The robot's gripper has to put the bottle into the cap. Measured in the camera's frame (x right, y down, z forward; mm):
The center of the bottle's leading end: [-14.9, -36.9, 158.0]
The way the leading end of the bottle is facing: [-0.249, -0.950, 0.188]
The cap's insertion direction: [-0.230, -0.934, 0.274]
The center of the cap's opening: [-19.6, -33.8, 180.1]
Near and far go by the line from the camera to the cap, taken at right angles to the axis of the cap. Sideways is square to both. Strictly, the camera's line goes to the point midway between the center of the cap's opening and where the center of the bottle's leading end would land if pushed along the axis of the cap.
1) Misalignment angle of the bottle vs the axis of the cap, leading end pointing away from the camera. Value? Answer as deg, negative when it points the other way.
-5

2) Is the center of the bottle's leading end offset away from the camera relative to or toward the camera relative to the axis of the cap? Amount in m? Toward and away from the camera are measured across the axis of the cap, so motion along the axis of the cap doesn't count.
Toward, 0.0221 m

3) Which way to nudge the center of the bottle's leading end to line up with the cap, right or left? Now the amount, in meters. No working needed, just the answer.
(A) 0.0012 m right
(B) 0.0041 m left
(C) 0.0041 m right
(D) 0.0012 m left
B

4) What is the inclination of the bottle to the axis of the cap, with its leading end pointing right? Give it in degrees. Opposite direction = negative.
-1
